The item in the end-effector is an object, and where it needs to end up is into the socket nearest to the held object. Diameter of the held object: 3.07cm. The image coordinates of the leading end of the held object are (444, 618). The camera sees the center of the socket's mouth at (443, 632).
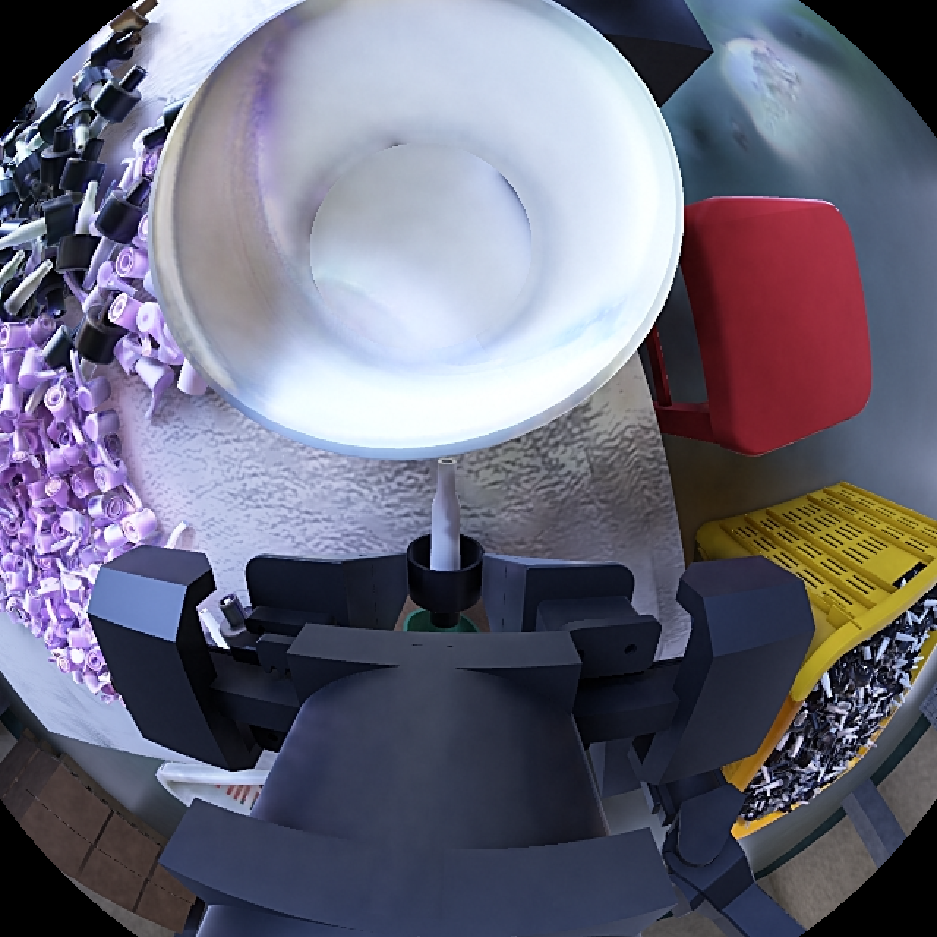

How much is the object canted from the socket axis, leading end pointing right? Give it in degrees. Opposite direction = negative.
+12
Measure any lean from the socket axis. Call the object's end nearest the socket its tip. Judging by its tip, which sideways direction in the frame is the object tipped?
Right
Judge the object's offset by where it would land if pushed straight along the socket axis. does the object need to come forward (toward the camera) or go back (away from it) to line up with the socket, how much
forward, 1.8 mm
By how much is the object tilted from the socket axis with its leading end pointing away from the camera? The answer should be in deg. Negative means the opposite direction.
+3
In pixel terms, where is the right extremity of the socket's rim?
(478, 641)
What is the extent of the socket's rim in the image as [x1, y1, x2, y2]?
[407, 609, 478, 658]
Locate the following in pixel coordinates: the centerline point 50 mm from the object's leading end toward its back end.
(446, 517)
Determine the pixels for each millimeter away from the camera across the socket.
1.4
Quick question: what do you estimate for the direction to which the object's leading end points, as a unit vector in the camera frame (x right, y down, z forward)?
[-0.04, 0.94, 0.33]
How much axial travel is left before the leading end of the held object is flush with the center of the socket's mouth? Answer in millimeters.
6.7 mm
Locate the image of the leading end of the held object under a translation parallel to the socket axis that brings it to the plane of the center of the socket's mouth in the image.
(441, 629)
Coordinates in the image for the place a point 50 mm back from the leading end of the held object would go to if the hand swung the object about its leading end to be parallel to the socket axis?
(473, 519)
